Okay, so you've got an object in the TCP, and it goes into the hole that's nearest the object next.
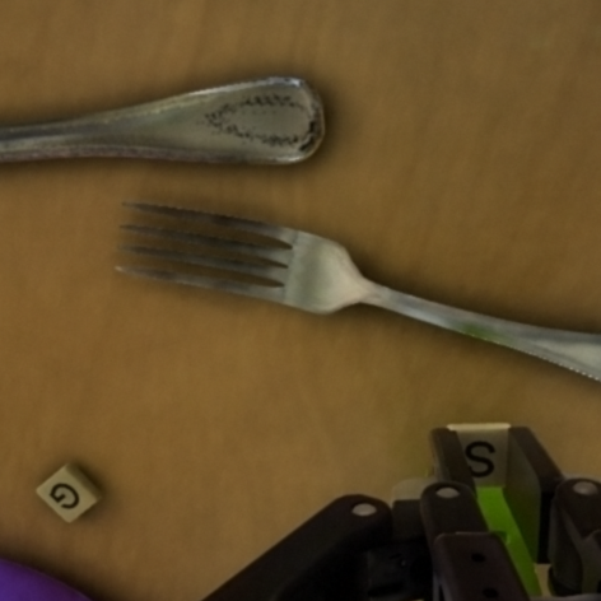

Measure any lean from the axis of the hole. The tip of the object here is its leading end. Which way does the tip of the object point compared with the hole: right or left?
Right
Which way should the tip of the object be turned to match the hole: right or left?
Left
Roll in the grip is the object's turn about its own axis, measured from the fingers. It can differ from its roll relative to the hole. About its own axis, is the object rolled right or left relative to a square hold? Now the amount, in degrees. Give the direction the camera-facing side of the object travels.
Right, 0.9°
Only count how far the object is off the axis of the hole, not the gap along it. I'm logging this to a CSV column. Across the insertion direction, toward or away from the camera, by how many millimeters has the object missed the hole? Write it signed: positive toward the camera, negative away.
6
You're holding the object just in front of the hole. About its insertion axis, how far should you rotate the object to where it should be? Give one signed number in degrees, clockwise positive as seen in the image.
+6.1°
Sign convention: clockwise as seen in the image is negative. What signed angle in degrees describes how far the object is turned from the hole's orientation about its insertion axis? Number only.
6.1
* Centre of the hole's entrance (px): (476, 534)
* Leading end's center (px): (476, 485)
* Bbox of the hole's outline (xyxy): [443, 525, 511, 544]
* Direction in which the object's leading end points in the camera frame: [0.01, 0.95, 0.31]
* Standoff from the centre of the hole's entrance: 20 mm
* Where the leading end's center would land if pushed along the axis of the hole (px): (468, 544)
